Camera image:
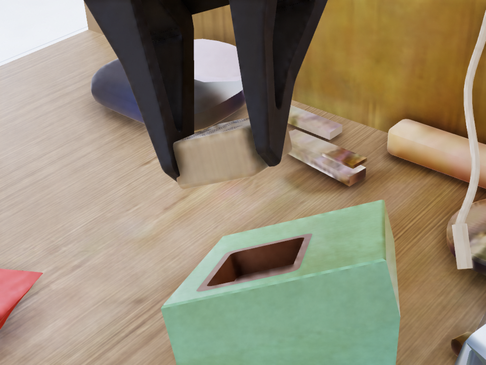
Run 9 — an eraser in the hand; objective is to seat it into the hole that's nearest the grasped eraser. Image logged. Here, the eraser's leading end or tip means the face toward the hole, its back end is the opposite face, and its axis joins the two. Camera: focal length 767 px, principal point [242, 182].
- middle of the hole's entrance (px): [258, 260]
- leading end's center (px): [239, 170]
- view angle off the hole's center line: 77.8°
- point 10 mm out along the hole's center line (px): [250, 229]
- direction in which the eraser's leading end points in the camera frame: [0.24, 0.96, 0.15]
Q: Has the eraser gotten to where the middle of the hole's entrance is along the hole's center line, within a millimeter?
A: no
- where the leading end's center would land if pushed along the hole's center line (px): [263, 259]
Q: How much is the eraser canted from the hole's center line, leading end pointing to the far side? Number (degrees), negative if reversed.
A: +2.0
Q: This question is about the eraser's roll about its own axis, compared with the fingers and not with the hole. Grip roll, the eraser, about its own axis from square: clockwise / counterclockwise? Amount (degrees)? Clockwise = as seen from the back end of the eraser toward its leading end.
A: clockwise, 7.6°
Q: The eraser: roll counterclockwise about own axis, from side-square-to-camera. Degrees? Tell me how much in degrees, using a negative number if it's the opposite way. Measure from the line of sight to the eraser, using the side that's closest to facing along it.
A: -22.4
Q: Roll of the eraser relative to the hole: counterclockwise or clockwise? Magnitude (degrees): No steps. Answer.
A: clockwise, 10.5°
